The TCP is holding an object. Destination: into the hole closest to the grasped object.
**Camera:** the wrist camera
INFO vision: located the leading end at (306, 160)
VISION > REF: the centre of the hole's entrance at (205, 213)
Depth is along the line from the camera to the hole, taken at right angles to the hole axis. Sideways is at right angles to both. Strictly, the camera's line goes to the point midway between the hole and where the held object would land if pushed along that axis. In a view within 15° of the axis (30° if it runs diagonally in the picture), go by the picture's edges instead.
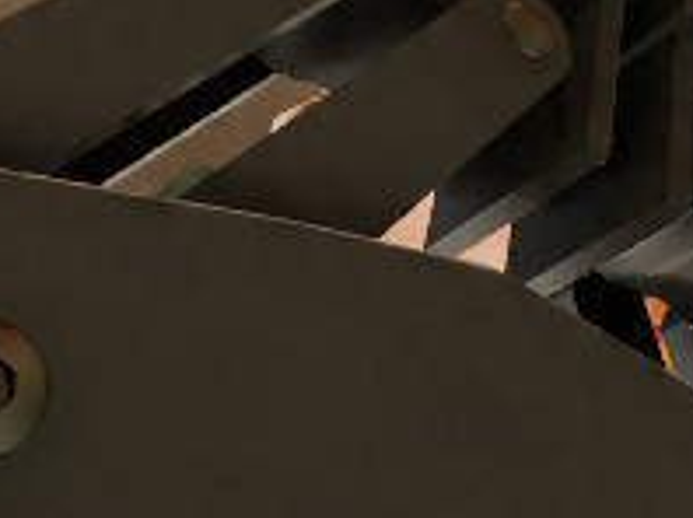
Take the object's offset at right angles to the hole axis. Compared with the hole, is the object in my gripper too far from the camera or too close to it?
It's too close to the camera.

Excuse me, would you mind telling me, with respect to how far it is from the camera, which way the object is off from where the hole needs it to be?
Too near the camera

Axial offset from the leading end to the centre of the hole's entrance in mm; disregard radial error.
21 mm

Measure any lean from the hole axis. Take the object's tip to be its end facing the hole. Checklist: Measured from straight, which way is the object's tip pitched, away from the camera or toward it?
The tip is pitched 7° toward the camera.

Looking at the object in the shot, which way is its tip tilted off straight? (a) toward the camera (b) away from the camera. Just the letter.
a

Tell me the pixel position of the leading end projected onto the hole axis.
(302, 117)

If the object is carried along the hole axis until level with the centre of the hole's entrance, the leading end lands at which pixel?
(207, 253)

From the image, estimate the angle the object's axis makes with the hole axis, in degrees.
7 degrees
